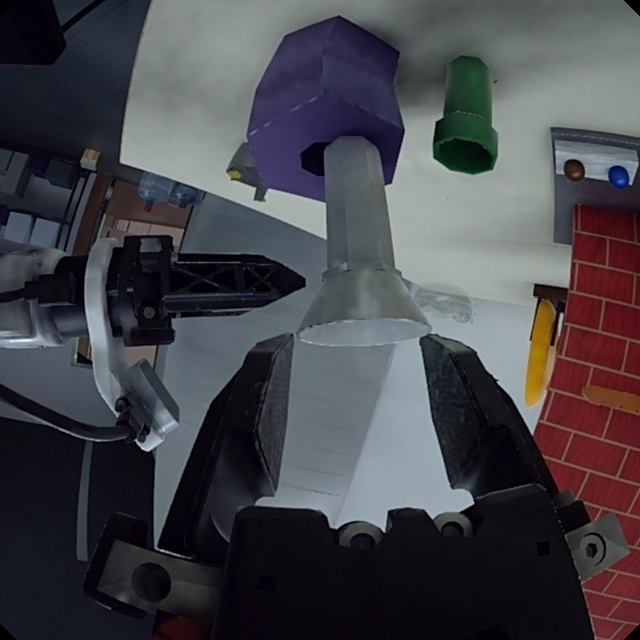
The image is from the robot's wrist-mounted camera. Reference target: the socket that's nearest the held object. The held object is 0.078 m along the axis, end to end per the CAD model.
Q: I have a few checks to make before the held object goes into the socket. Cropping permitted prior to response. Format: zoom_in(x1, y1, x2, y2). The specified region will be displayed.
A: zoom_in(240, 90, 510, 360)
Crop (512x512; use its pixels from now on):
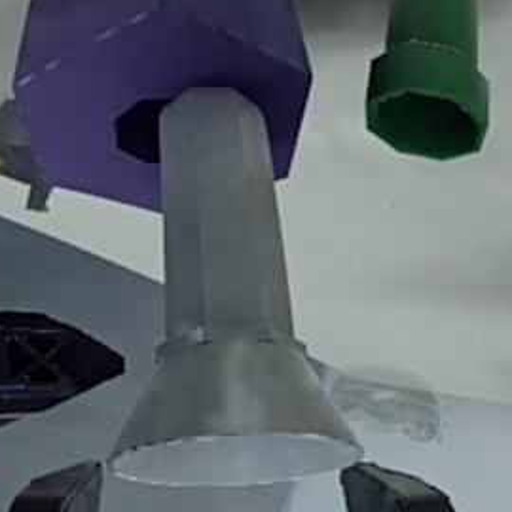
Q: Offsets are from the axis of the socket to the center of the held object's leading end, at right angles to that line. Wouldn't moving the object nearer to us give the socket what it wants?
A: No
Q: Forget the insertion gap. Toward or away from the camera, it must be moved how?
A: Away from the camera
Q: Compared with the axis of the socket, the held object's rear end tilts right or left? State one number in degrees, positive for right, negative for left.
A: 0
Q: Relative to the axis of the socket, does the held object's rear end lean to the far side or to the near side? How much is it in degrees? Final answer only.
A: 1 degree to the near side
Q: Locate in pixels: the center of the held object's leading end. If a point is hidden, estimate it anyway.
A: x=209, y=119
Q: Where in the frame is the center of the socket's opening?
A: x=164, y=132
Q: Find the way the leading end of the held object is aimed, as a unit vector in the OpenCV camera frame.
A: [-0.01, -0.97, 0.24]
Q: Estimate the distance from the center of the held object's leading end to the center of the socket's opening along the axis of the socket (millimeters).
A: 1.2
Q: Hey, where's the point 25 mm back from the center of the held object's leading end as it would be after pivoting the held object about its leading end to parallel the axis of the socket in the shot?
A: x=217, y=206
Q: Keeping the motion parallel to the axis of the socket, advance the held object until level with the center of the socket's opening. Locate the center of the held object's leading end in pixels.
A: x=209, y=115
